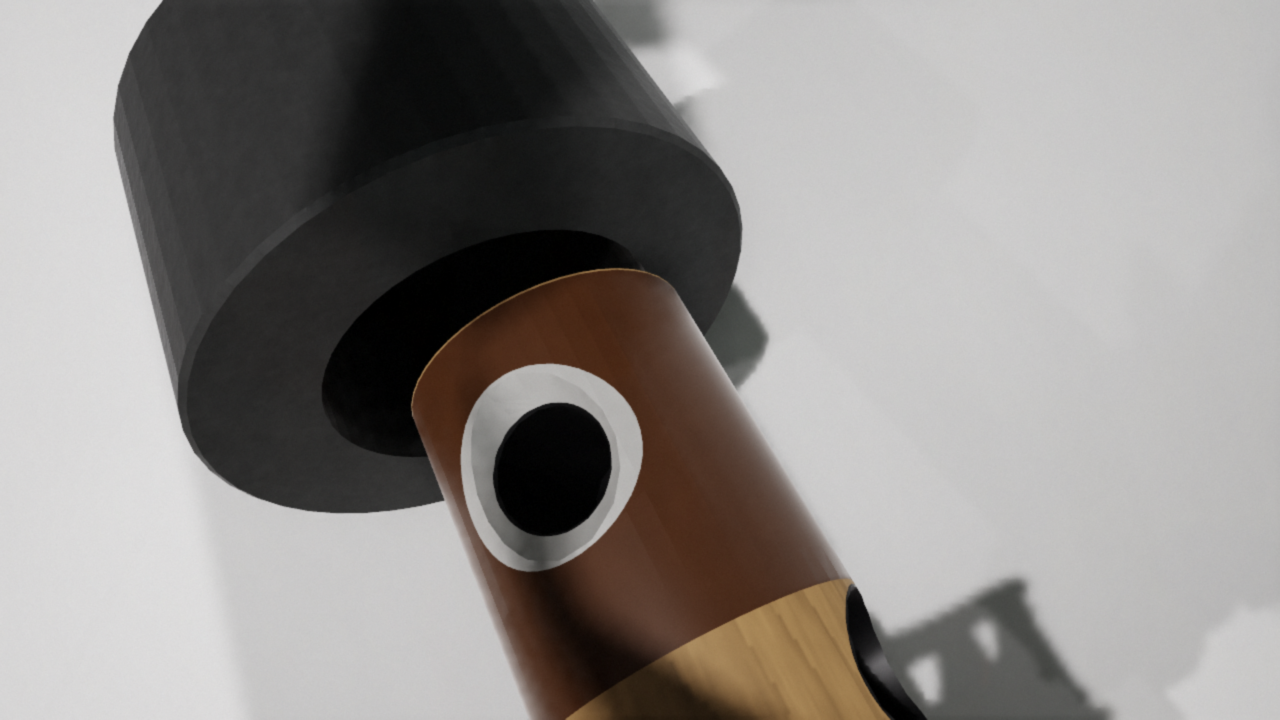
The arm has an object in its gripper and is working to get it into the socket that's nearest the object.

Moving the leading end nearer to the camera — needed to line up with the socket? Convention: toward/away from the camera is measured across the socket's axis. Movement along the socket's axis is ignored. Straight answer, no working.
Yes
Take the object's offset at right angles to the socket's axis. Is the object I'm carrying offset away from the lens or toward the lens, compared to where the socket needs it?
It's offset away from the lens.
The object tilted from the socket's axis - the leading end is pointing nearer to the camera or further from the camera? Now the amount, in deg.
Nearer, 1°
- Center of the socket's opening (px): (498, 356)
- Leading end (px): (553, 367)
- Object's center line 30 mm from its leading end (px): (685, 635)
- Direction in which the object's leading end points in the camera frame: [-0.43, -0.78, 0.45]
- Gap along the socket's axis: 3.0 mm
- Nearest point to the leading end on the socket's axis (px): (509, 378)
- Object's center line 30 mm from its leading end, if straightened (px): (692, 630)
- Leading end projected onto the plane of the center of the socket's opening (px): (542, 346)
